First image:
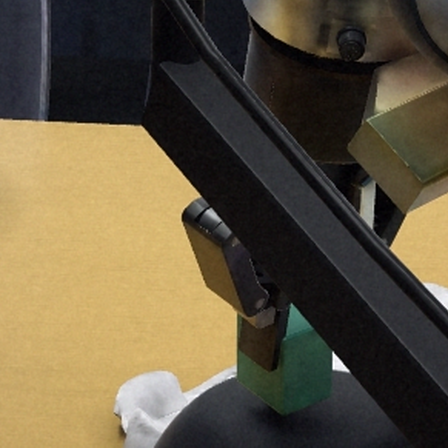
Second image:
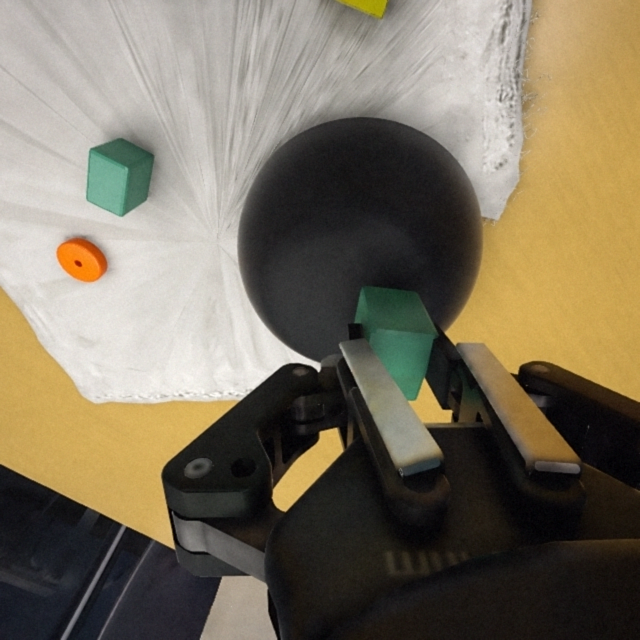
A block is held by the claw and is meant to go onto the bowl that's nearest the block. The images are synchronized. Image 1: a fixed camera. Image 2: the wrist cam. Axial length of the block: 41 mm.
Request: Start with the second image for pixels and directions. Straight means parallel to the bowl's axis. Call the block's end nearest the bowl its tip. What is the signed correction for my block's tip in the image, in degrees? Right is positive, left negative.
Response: 8°
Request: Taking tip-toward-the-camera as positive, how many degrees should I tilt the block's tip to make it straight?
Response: 7 degrees
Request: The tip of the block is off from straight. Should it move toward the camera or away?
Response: toward
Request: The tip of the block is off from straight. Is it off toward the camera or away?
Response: away
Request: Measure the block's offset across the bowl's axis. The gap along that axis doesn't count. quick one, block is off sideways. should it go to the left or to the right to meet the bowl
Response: to the left
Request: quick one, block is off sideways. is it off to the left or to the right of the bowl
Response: to the right
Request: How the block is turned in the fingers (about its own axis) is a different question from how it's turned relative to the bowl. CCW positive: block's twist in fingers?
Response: -8°
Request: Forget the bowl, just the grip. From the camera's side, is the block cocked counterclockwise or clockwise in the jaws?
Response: clockwise
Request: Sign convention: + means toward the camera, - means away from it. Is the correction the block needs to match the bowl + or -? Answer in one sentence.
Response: The correction is -.
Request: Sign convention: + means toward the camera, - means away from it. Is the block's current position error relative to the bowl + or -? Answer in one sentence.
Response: The error is +.
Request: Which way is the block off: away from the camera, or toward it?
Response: toward
